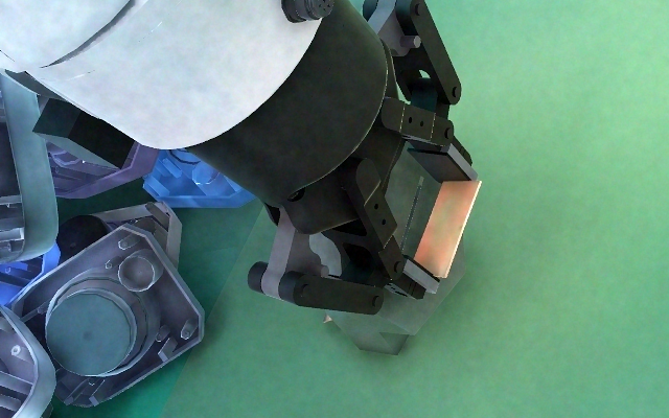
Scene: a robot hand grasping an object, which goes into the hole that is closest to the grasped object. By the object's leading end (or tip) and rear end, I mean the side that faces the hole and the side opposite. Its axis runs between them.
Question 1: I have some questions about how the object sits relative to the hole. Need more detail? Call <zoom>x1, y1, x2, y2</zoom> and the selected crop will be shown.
<zoom>340, 140, 530, 330</zoom>
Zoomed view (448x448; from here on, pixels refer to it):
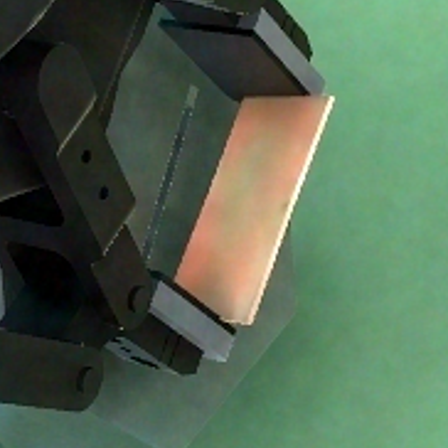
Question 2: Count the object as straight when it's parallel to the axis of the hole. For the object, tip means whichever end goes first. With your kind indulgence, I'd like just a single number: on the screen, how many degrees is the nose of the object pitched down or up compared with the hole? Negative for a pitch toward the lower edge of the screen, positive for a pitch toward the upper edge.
+3.0°
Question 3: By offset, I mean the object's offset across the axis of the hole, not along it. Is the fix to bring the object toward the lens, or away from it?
Toward the lens, 4 mm.
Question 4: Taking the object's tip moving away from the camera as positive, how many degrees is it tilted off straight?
7.0°
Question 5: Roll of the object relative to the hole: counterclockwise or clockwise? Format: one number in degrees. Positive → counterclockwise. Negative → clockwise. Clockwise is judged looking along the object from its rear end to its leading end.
-0.6
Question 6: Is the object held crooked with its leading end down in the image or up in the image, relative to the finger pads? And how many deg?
1.8° down
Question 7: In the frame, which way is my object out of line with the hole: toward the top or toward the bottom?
top
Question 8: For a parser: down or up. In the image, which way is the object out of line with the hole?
up
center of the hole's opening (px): [158, 212]
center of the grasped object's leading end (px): [205, 201]
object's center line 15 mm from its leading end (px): [254, 202]
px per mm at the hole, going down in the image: 4.6
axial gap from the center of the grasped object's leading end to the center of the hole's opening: 10 mm
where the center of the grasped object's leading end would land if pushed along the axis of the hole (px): [169, 203]
